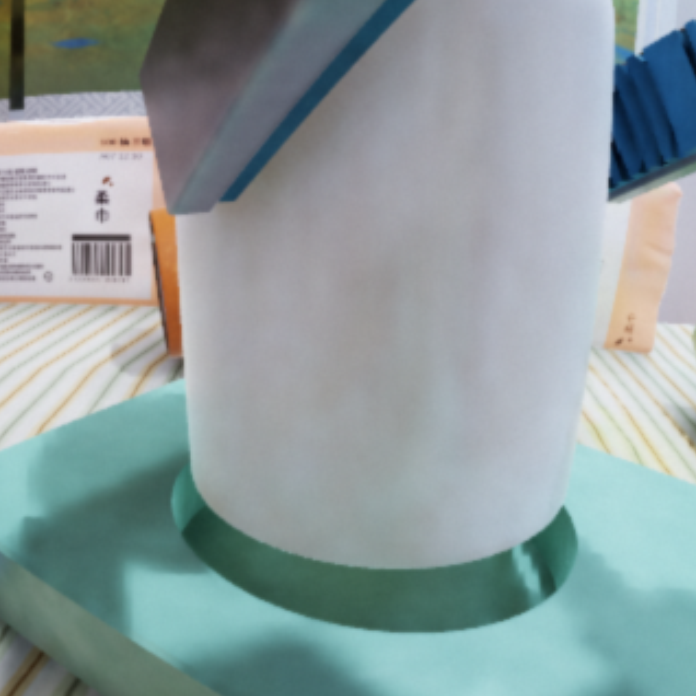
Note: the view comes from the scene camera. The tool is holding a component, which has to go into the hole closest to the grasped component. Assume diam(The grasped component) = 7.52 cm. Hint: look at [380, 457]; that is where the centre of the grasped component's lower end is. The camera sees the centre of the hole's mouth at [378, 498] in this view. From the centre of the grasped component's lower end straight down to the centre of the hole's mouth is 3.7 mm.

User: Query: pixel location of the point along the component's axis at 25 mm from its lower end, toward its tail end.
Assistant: [386, 338]
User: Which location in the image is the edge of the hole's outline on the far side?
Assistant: [389, 420]
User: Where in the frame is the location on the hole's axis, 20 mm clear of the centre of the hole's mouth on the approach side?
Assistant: [392, 400]
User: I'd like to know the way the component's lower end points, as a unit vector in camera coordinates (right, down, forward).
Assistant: [0.02, 0.87, 0.50]
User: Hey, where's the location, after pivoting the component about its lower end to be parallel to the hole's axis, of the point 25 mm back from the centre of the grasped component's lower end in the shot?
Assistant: [396, 338]
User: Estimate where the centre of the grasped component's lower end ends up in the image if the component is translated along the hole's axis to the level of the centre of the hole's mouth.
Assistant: [378, 473]
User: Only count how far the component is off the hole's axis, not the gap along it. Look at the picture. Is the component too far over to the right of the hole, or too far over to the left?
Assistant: left
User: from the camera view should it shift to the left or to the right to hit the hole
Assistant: to the right
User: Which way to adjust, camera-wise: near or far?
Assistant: Near.
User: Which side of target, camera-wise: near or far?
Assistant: Far.
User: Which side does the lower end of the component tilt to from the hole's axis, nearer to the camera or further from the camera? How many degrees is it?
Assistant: 2.2° further
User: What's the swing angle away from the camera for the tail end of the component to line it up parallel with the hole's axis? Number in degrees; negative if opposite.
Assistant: 2.2
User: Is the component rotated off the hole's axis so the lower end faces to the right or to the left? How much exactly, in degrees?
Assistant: 4.2° right
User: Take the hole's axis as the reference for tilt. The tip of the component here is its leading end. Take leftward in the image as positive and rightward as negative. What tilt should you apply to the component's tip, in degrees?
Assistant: 4.2°
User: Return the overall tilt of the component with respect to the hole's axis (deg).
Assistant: 4.7
